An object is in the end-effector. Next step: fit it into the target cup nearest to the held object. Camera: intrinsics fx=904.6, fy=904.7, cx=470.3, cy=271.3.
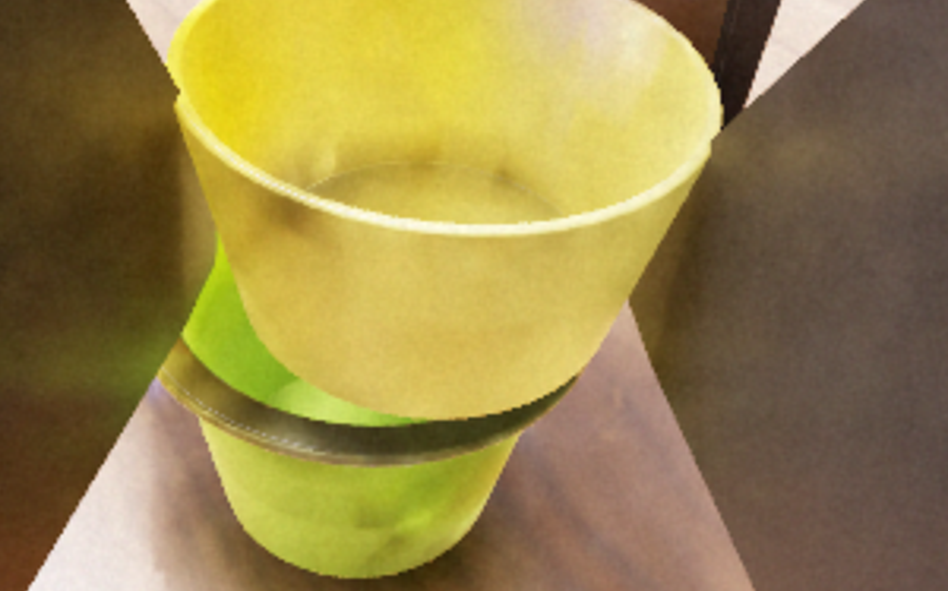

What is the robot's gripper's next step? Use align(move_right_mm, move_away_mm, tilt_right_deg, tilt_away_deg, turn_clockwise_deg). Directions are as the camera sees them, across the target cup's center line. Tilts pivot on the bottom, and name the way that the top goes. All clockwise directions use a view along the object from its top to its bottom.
align(-6.8, 4.9, 1, 4, 0)
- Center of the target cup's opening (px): [372, 275]
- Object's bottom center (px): [429, 274]
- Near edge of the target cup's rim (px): [353, 421]
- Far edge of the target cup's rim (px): [385, 171]
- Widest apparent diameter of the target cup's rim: 393 px
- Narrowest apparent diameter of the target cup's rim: 250 px
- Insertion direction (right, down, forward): [-0.12, 0.77, 0.62]
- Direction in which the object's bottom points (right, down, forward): [-0.10, 0.73, 0.67]
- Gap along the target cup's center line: 5.0 mm
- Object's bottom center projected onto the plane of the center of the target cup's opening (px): [426, 306]
